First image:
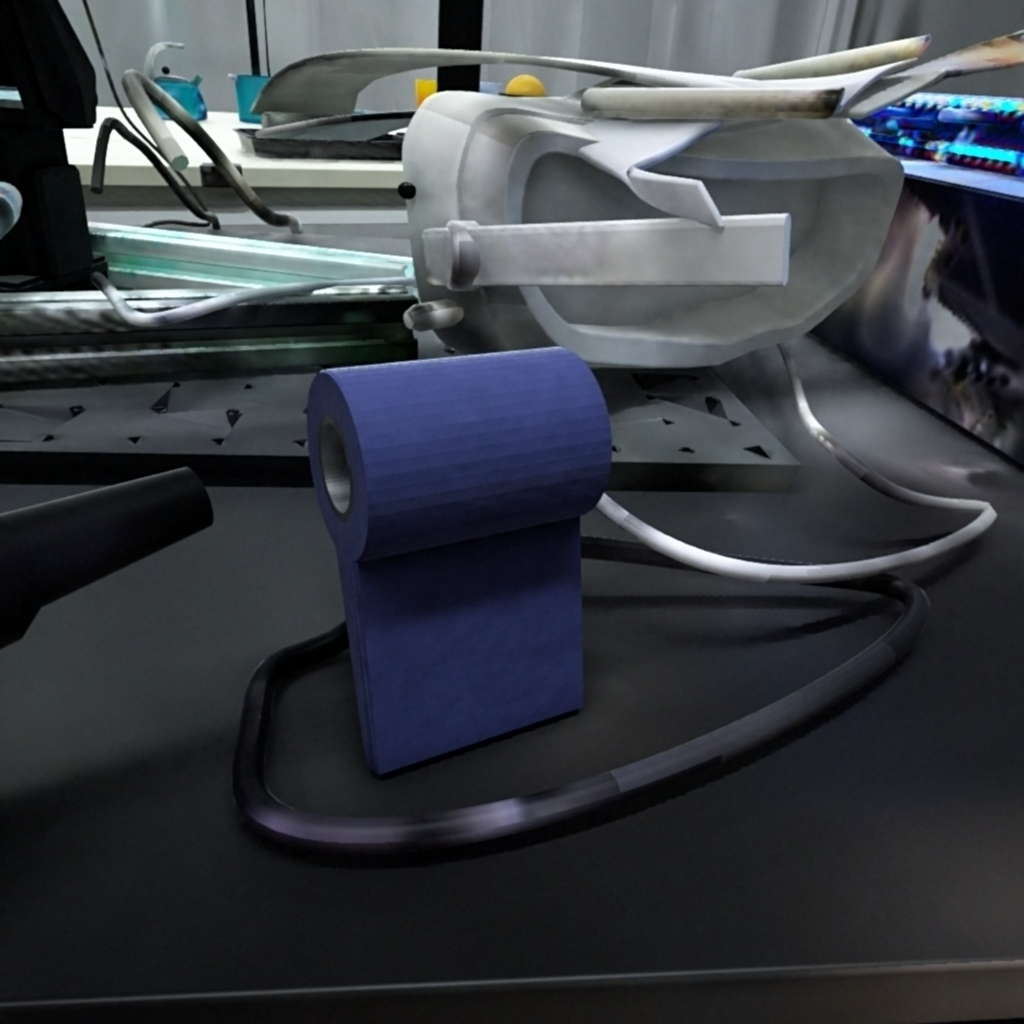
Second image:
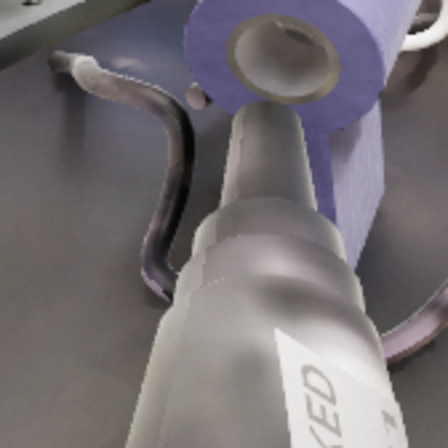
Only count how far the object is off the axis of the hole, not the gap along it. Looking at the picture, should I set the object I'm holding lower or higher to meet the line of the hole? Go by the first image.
higher

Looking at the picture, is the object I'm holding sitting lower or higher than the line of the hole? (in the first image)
lower

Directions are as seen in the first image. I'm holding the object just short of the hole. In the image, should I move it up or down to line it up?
up

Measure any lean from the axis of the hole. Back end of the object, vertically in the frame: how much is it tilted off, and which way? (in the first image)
11.8°, down

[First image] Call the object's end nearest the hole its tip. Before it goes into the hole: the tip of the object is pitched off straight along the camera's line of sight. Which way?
Away from the lens

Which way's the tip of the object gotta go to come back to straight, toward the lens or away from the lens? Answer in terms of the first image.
Toward

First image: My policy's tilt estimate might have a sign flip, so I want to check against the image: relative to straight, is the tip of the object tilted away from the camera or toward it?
The tip is tilted away from the camera.

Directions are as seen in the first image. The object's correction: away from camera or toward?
Away from the camera.

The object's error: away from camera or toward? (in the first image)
Toward the camera.

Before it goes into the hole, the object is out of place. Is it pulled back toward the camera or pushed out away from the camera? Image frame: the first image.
Pulled back
